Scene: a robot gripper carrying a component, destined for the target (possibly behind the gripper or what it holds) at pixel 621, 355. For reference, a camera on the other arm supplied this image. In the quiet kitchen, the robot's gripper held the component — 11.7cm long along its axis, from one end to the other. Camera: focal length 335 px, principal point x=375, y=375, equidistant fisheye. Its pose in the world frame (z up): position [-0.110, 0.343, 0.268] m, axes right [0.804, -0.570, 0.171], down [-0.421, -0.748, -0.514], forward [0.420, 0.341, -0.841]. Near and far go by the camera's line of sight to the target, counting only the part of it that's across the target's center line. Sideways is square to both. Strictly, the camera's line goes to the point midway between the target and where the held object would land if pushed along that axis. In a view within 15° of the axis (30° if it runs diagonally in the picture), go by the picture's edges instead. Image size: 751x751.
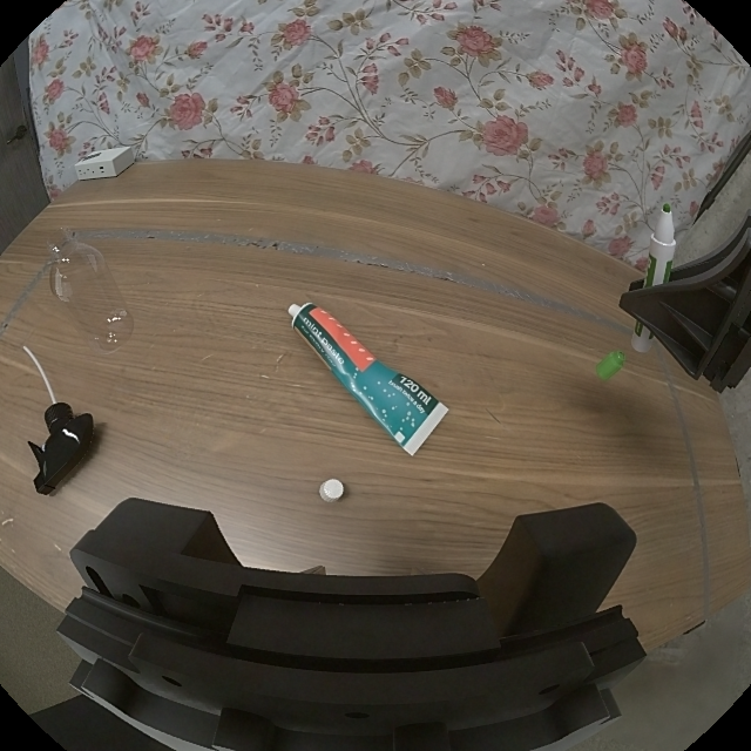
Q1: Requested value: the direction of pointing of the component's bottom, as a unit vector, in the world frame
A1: [0.25, -0.44, -0.86]
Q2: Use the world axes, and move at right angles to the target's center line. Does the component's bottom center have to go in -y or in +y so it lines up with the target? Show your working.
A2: Move down in the image ≈ -4.4 mm, along [-0.11, -0.99, 0.00]
Move away from the camera ≈ 3.8 mm, along [0.99, -0.11, 0.00]
y: -4.4 × -0.99 + 3.8 × -0.11 = 3.9 mm
Answer: +y
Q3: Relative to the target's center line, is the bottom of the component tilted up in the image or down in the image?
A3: down
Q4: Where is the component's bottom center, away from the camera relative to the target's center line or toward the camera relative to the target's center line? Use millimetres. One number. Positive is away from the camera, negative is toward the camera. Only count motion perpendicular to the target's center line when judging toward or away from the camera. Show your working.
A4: Bottom at x=640, y=345, target at x=621, y=355
Gap along the axis ≈ 22.6 mm
Pushed straight on, it lands at x=623, y=360
Its miss has a component of 2.0 px toward the camera
Scale that way ≈ 0.55 px/mm
Offset = 2.0 / 0.55 = 3.6 mm
Answer: -3.6
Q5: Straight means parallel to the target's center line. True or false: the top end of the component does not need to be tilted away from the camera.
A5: False
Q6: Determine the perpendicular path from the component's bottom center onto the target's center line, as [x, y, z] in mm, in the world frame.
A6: [4.2, 4.0, 0.0]
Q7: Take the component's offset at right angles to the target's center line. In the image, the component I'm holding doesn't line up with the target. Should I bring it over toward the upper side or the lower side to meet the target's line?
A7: upper
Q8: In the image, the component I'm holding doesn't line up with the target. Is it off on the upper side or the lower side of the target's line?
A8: lower
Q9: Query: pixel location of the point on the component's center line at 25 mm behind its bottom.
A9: x=647, y=320
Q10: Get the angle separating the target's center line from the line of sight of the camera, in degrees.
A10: 61
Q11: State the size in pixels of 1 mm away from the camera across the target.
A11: 0.5
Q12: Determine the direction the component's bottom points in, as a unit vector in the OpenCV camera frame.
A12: [0.31, 0.67, 0.68]
